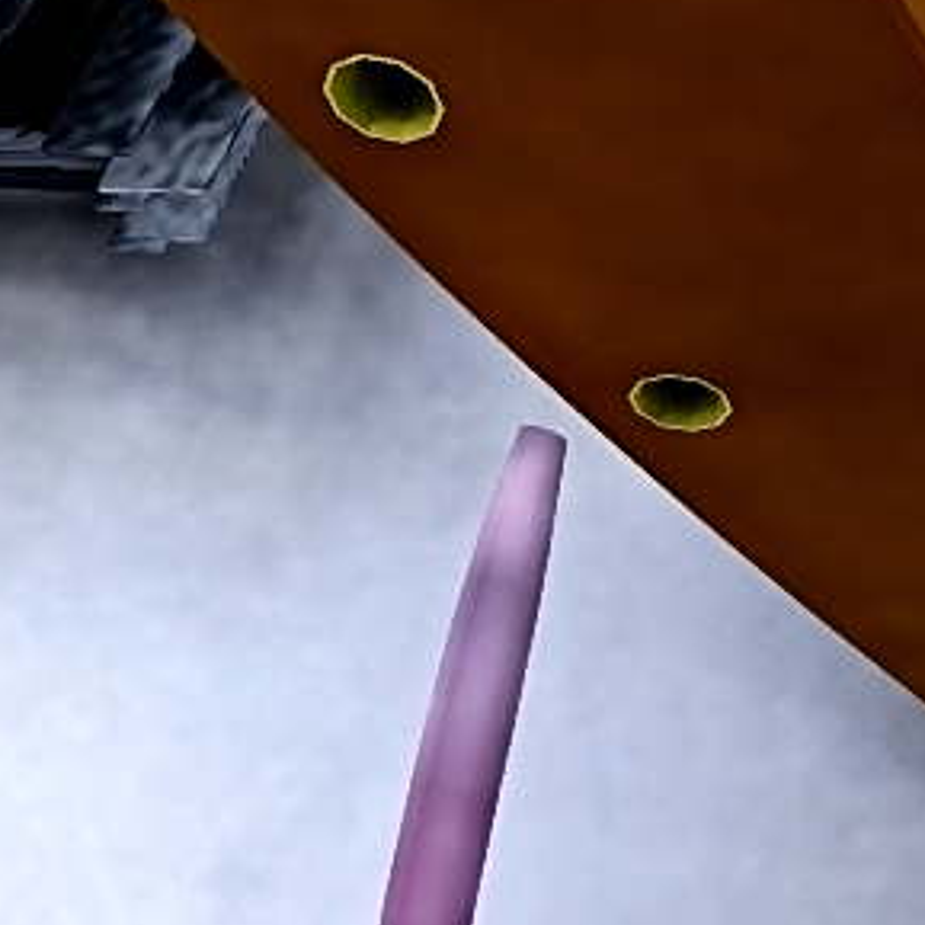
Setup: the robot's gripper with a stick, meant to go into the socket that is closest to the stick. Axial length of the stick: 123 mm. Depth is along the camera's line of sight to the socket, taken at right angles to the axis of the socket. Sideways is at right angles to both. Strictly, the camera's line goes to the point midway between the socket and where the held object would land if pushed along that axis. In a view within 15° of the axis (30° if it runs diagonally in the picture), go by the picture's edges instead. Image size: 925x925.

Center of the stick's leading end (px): (543, 434)
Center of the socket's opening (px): (680, 403)
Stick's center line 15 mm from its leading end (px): (471, 715)
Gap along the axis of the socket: 4 mm
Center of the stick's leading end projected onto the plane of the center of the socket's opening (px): (553, 376)
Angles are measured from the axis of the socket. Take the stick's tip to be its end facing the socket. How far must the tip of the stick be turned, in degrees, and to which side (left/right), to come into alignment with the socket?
6 degrees, left
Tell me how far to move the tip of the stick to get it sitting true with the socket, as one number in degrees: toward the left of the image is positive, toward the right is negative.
6°
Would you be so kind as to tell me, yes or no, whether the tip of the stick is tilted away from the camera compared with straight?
No
